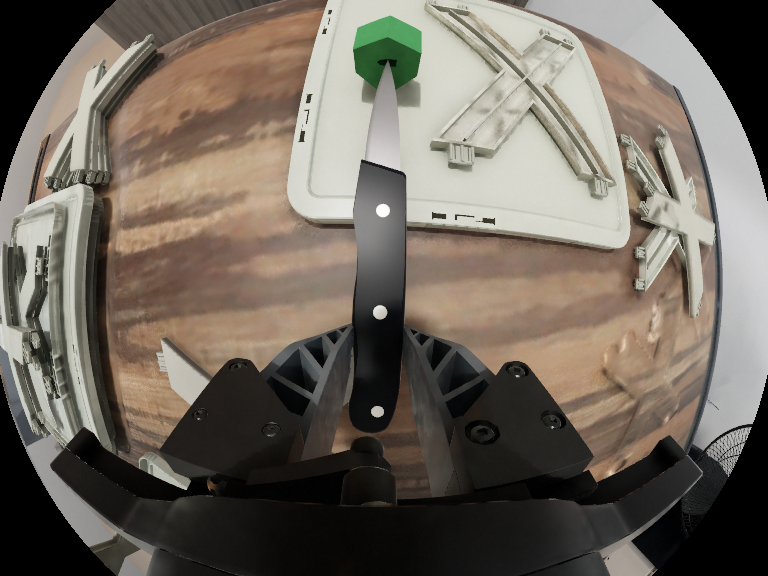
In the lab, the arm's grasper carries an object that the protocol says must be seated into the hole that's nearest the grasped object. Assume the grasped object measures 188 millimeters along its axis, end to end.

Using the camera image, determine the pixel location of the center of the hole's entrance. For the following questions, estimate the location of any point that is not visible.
(386, 62)

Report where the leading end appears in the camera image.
(387, 60)

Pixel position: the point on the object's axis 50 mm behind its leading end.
(382, 132)

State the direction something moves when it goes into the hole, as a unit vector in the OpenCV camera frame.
[0.07, -1.00, -0.04]

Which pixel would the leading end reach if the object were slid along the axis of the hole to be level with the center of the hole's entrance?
(387, 59)

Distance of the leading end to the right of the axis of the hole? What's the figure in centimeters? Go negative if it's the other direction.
0.0

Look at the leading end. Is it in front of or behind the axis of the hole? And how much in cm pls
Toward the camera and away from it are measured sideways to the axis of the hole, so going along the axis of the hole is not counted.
in front, 0.2 cm

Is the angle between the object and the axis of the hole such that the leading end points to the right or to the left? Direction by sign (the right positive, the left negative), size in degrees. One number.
-1
